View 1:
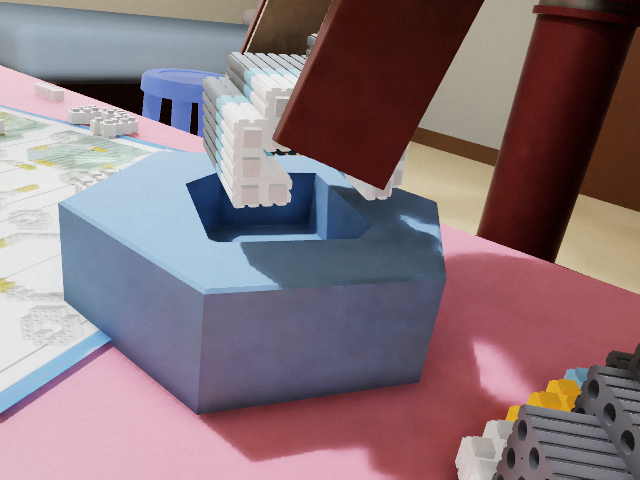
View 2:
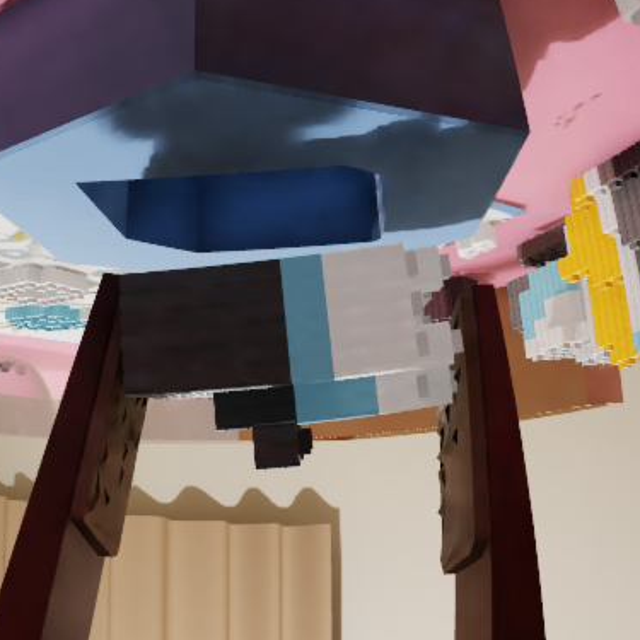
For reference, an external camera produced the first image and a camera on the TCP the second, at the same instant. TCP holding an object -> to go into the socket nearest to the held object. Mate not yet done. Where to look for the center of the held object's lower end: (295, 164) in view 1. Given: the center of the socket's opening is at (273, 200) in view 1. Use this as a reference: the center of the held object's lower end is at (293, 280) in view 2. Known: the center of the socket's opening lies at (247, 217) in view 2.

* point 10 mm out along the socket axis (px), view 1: (277, 163)
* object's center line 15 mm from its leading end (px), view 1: (301, 102)
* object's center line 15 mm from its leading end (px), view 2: (302, 371)
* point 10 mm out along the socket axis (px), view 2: (248, 273)
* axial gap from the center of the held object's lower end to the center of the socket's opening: 0.0121 m
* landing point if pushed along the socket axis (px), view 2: (290, 210)
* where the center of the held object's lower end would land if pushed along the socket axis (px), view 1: (290, 211)
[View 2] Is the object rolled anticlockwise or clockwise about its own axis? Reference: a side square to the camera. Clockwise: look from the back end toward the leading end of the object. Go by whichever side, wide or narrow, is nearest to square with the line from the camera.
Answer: anticlockwise
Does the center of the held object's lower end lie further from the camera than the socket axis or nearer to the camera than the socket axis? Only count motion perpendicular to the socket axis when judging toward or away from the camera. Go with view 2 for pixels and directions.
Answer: nearer
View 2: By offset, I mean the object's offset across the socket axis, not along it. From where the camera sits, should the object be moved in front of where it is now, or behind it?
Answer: behind
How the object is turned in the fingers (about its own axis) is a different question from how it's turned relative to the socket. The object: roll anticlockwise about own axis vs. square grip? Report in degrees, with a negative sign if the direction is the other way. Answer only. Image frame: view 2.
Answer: 1
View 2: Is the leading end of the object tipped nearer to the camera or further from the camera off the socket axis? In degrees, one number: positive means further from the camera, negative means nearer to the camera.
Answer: -3
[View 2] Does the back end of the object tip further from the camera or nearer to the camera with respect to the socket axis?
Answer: further
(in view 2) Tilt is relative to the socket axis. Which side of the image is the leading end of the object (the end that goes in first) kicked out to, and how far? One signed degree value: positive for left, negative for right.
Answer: 4°
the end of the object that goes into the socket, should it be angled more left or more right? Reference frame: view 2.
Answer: right
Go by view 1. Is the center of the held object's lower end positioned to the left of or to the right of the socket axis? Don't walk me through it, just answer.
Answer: right
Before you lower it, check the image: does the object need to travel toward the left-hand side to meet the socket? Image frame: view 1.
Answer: Yes
